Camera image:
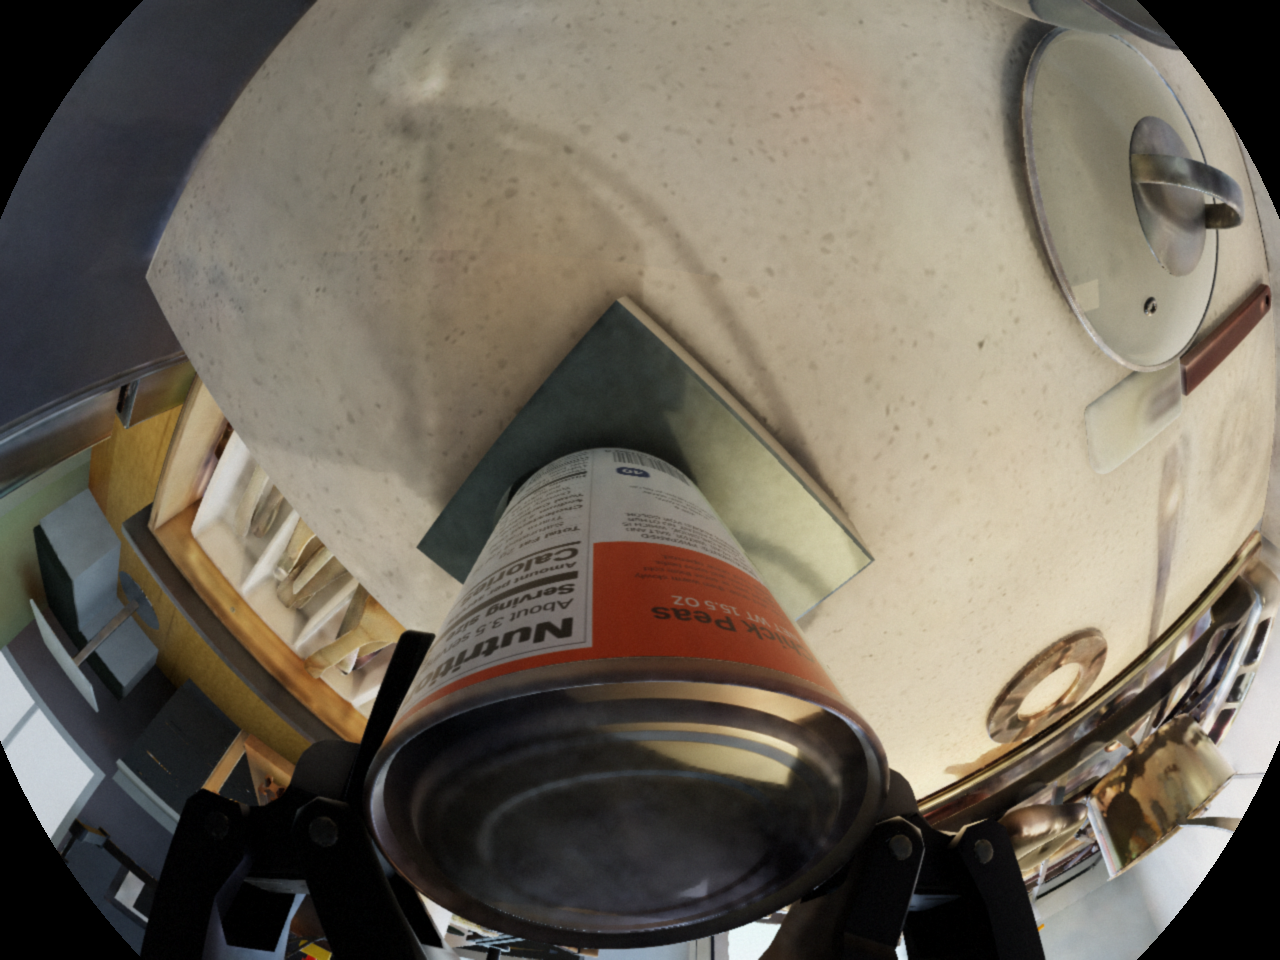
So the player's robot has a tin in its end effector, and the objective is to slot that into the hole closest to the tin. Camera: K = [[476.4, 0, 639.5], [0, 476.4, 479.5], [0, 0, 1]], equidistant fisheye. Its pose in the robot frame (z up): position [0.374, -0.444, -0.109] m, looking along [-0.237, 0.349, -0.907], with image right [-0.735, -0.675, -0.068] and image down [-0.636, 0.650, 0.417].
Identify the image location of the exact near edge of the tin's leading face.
(634, 449)

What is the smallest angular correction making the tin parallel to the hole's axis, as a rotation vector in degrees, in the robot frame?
[-13, 0, 0]

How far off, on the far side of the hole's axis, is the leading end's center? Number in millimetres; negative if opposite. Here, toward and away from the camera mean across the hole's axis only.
-7

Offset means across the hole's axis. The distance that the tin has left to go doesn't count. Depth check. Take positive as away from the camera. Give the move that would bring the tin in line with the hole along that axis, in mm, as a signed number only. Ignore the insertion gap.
+7

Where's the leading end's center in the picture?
(608, 556)

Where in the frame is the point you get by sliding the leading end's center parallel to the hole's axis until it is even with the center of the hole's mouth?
(612, 541)

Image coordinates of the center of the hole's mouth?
(591, 554)

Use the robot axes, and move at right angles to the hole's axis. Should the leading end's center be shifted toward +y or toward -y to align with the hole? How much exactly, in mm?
+y, 9 mm

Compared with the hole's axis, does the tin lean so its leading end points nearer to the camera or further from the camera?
further

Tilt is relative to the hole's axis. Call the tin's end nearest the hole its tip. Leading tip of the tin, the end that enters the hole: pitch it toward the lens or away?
Toward the lens

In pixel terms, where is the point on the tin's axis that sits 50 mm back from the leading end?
(614, 639)

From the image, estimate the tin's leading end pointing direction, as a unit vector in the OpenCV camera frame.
[-0.09, -0.25, 0.96]

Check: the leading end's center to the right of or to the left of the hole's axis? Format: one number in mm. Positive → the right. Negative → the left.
6
